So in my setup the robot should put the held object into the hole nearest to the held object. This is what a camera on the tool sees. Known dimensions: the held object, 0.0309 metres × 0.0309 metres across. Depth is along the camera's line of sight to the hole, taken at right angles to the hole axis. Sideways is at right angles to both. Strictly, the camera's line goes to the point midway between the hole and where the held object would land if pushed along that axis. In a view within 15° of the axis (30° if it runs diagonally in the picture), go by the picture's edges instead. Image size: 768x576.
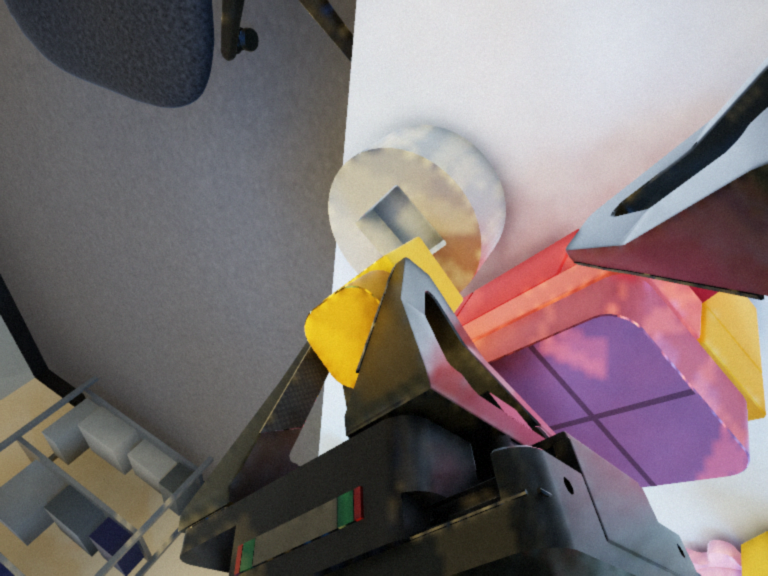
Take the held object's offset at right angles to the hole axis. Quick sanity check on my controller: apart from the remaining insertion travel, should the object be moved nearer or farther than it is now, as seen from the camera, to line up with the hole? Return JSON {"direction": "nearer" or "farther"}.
{"direction": "nearer"}
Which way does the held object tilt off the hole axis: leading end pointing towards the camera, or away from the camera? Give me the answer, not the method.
away
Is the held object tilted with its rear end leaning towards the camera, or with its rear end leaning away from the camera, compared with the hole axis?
towards
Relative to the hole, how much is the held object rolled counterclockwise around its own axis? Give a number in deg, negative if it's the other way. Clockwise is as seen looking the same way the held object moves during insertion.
-2
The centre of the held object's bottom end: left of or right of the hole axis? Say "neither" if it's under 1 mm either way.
right
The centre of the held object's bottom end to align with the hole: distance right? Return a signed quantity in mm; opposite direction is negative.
-19.6
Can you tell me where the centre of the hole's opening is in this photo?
(398, 233)
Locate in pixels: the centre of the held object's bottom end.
(411, 288)
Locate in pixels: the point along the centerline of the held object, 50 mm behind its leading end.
(363, 330)
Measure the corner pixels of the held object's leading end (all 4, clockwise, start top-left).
(362, 277), (418, 235), (464, 299), (404, 337)
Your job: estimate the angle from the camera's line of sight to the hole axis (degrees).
40°
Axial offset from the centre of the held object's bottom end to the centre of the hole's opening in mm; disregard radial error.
17.3 mm
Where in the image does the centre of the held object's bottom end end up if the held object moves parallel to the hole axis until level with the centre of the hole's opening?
(429, 266)
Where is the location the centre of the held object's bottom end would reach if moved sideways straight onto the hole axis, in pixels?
(378, 252)
